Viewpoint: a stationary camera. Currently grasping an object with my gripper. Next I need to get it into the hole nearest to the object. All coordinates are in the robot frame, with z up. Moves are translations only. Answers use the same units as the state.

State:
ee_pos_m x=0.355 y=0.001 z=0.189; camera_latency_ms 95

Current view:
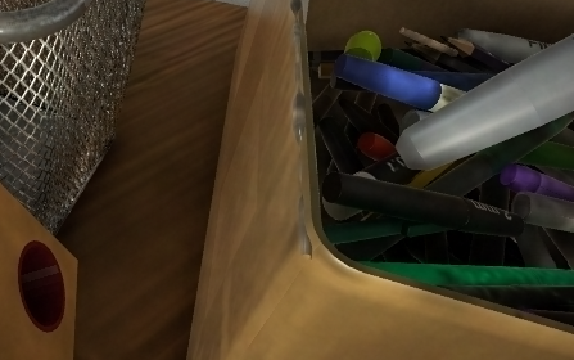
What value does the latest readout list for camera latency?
95 ms

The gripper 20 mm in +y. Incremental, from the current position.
x=0.000 y=0.020 z=0.000
